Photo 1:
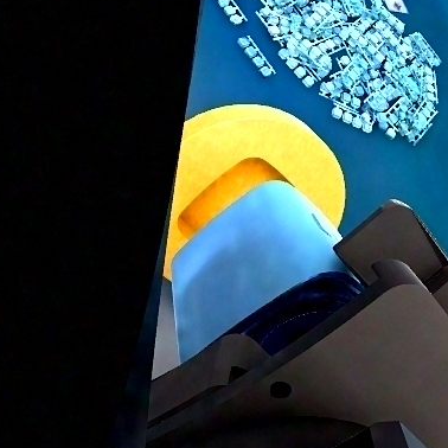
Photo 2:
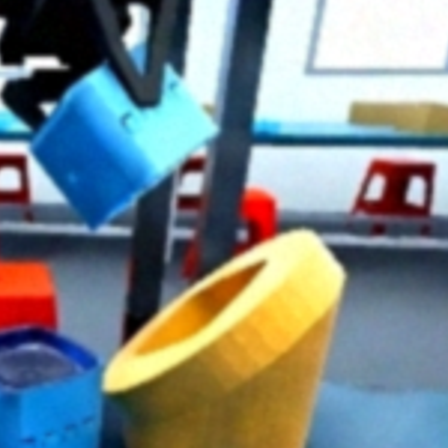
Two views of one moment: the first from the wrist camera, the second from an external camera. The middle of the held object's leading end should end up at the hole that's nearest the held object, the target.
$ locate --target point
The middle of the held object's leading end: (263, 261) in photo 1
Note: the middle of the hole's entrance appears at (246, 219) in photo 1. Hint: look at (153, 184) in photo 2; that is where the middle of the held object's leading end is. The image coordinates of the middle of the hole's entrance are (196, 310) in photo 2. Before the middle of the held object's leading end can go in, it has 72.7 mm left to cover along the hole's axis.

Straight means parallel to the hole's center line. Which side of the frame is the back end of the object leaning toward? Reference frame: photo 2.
Right
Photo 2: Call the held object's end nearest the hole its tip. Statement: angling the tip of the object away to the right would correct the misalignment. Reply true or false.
true
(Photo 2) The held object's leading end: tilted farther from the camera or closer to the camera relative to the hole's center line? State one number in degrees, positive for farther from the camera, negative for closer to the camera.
-2
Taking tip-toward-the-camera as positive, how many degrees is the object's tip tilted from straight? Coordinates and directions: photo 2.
2 degrees
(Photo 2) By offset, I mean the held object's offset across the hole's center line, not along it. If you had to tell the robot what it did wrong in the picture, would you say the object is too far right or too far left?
I'd say it's too far right.
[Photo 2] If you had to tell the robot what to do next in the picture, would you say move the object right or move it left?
I'd say move it left.
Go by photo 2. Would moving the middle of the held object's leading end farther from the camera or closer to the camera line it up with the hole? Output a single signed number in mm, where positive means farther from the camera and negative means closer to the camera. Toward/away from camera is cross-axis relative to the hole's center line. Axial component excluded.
-9.3
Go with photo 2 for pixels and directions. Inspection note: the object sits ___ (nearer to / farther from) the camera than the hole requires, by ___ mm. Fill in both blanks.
Farther from, 9.3 mm
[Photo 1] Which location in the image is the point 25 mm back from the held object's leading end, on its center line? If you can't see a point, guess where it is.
(276, 295)
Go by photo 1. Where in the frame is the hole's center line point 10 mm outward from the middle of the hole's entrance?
(250, 228)
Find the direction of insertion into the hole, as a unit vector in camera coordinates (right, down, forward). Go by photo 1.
[-0.20, -0.42, 0.89]
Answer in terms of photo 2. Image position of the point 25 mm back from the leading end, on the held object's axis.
(127, 150)
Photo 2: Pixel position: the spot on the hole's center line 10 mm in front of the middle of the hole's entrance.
(185, 297)
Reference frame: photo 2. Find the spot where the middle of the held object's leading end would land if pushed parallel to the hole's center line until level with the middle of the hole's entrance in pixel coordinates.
(232, 280)
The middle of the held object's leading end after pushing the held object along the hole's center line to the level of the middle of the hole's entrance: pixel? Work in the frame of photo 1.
(232, 187)
